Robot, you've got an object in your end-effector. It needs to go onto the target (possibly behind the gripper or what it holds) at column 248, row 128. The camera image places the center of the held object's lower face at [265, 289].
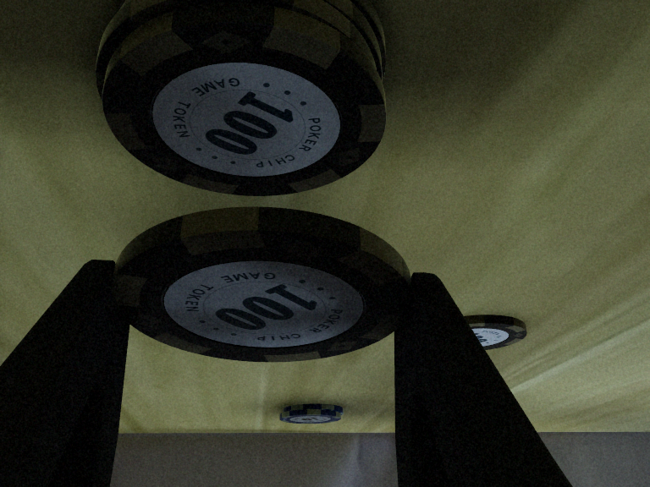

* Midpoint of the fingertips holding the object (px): [266, 287]
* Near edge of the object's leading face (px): [272, 205]
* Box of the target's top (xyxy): [102, 21, 387, 197]
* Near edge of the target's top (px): [249, 21]
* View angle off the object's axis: 63 degrees
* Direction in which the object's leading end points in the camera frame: [-0.01, -0.85, 0.53]
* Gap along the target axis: 23 mm
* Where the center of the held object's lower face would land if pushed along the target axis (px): [270, 154]

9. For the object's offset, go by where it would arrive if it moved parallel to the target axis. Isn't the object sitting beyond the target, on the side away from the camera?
Yes

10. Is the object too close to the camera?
No.

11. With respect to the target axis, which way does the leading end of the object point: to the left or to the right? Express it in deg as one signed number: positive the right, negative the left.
1

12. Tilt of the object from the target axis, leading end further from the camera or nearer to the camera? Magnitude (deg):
Further, 7 degrees

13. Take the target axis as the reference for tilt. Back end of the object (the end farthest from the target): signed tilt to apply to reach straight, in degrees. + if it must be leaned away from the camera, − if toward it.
7°
